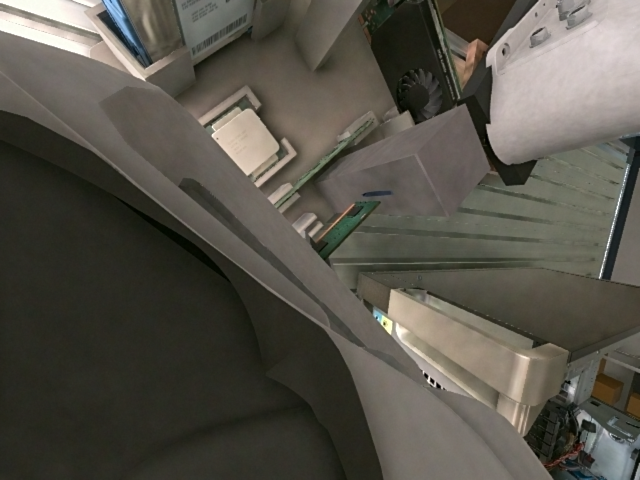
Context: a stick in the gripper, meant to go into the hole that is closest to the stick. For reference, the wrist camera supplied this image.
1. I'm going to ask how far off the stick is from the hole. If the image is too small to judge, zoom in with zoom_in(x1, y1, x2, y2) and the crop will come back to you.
zoom_in(290, 170, 410, 290)
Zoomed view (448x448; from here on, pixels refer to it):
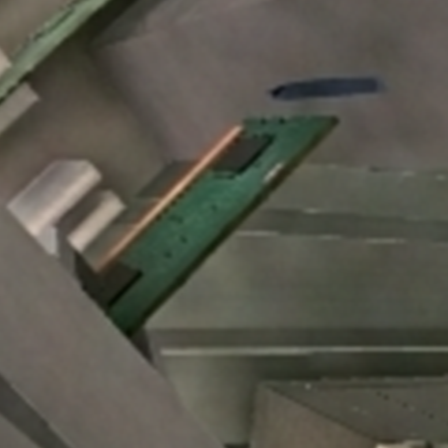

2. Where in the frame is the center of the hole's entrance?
(319, 88)

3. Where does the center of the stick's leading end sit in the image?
(288, 119)

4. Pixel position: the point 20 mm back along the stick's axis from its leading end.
(219, 189)

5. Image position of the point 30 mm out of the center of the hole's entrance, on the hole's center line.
(211, 197)

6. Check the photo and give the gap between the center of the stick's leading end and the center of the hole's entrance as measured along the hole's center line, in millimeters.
4.8 mm

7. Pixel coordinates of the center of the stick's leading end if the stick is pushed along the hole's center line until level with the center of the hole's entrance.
(304, 103)

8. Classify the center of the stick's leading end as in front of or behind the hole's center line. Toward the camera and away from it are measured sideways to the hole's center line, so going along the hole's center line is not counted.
behind

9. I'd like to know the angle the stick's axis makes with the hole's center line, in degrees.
1°
